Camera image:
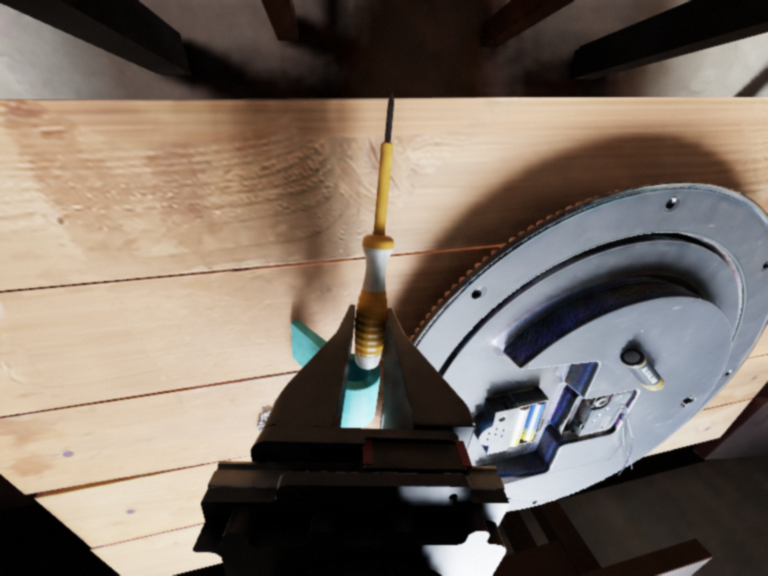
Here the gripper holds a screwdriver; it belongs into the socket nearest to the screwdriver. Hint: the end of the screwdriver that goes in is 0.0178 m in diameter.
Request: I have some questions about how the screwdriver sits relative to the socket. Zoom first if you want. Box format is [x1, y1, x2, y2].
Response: [270, 230, 430, 390]
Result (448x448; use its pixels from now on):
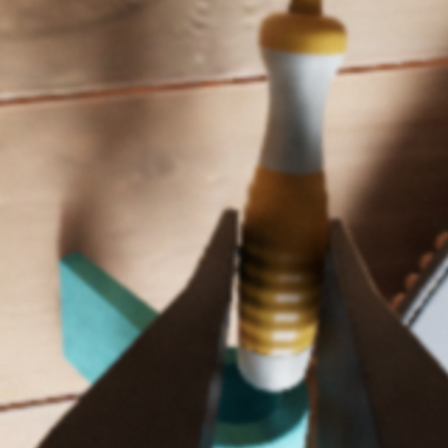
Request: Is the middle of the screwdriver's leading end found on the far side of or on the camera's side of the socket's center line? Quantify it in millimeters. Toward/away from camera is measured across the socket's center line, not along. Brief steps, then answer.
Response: Leading end at (271, 377), socket at (238, 392)
Gap along the axis ≈ 4.2 mm
Pushed straight in, it lands at (269, 392)
Its miss has a component of 2.0 px away from the camera
Scale that way ≈ 3.29 px/mm
Offset = 2.0 / 3.29 = 0.6 mm
Final answer: Far side, 0.6 mm
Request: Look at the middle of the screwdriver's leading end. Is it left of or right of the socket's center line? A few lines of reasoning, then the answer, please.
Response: Leading end at (271, 377), socket at (238, 392)
Gap along the axis ≈ 4.2 mm
Pushed straight in, it lands at (269, 392)
Its miss has a component of 31.5 px right
Scale that way ≈ 4.66 px/mm
Offset = 31.5 / 4.66 = 6.8 mm
Final answer: Right
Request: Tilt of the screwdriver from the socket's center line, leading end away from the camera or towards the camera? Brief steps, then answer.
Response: Leading end at (271, 377)
50 mm back along its center line: (292, 153)
If it were straight, that would be at (294, 168)
The difference has a component of 16.7 px away from the camera
At about 2.26 px/mm, that's 16.7 / 2.26 = 7.4 mm
Its rear end leans asin(7.4 / 50) = 9° that way, so its leading end points towards the camera
Final answer: Towards
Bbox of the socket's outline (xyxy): [194, 363, 281, 424]
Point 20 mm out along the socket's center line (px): (244, 316)
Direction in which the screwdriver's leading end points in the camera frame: [-0.10, 0.95, 0.29]
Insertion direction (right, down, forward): [-0.11, 0.90, 0.43]
